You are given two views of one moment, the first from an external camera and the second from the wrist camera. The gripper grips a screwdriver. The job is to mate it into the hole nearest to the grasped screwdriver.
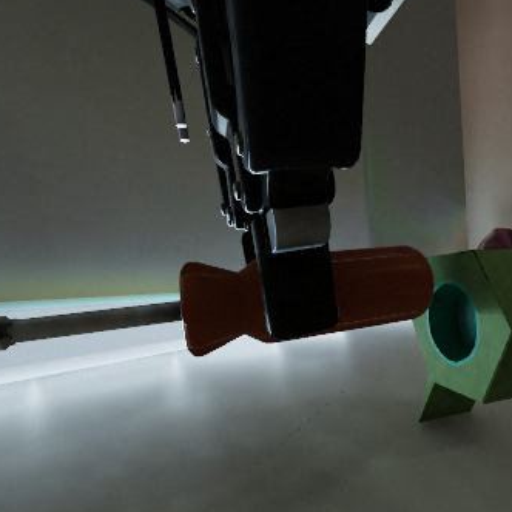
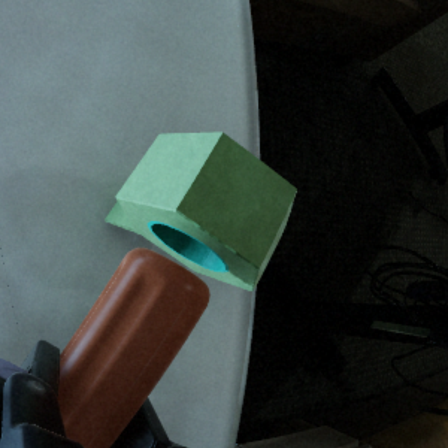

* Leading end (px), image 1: (417, 281)
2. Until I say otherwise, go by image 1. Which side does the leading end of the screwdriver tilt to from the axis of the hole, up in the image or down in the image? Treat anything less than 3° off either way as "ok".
Up
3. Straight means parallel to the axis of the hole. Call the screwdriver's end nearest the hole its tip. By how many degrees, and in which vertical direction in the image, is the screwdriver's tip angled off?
4° up
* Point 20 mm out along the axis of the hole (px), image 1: (407, 326)
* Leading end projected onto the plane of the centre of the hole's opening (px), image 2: (193, 236)
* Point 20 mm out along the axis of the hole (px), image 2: (158, 293)
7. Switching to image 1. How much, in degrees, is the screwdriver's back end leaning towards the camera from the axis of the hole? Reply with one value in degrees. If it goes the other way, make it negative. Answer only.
+2
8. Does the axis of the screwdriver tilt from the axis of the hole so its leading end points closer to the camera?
No
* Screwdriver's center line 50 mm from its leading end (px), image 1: (300, 295)
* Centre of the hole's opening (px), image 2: (187, 248)
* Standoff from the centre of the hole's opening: 11.6 mm
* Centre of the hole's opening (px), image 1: (449, 322)
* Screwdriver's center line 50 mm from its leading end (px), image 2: (89, 395)
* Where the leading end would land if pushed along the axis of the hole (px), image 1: (440, 280)
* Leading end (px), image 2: (174, 266)
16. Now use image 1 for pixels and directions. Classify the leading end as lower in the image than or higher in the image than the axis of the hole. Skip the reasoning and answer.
Higher
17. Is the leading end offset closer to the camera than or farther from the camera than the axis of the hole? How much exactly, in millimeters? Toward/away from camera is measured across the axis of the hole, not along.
Farther, 3.7 mm
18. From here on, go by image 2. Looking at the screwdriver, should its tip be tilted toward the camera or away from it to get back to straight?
away
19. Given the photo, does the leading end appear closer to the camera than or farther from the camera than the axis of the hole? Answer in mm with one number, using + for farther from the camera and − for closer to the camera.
-18.3
